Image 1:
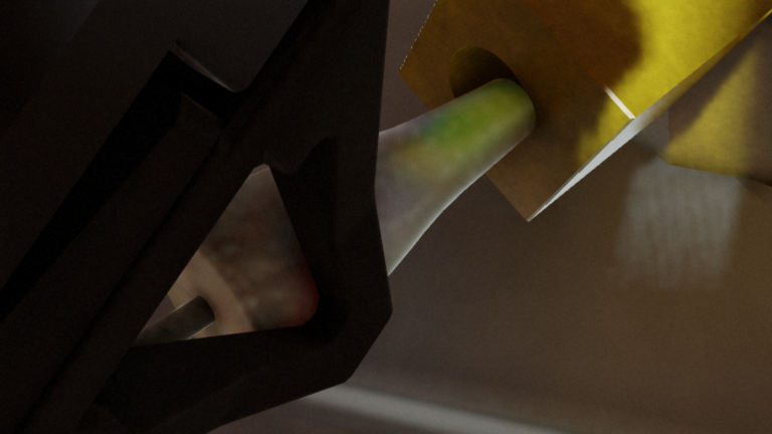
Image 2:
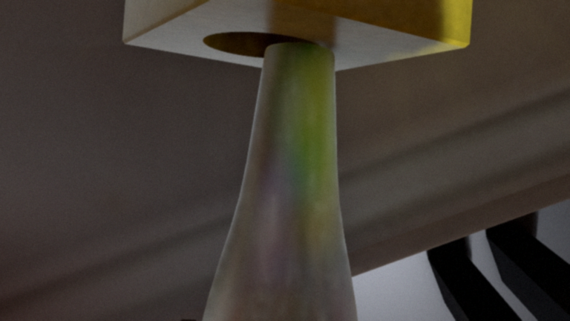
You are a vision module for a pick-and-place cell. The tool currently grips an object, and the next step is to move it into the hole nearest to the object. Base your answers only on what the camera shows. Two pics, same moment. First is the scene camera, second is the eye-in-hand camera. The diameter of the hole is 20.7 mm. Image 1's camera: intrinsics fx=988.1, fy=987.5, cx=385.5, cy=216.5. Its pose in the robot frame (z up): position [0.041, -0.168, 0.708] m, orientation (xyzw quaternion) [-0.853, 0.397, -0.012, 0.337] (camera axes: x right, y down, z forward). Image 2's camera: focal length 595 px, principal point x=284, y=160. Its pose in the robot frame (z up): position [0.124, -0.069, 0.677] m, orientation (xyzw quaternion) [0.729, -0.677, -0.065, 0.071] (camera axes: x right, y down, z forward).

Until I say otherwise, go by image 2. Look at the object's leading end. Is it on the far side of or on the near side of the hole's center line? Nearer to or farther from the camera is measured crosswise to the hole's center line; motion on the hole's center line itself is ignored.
Near side
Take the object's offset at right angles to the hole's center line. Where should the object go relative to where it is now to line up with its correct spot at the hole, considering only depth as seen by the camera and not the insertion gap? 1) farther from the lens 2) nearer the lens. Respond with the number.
1
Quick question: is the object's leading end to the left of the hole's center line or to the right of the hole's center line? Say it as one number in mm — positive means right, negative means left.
6
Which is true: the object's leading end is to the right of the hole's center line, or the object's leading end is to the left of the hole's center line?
Right
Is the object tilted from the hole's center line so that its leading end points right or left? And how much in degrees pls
0.0°
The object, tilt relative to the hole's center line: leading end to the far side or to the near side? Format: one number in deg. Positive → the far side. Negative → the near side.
3.1
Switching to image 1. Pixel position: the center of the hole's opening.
x=488, y=95
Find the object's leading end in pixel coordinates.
x=512, y=106
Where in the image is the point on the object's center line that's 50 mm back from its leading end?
x=304, y=243
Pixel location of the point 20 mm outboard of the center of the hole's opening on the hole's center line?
x=413, y=148
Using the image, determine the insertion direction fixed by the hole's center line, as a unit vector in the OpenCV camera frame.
[0.72, -0.53, 0.44]
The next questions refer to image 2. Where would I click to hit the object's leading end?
x=299, y=51
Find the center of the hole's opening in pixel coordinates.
x=263, y=46
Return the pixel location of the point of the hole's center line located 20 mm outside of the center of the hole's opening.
x=254, y=162
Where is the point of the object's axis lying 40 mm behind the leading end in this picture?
x=283, y=287
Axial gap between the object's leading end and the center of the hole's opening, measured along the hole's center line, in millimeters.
0 mm
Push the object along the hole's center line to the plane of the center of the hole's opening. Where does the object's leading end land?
x=300, y=48
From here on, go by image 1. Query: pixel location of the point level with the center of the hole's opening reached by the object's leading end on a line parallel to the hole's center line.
x=513, y=105
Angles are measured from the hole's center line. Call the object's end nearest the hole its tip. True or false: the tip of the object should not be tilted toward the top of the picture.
False
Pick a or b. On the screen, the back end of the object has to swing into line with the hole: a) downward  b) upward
a
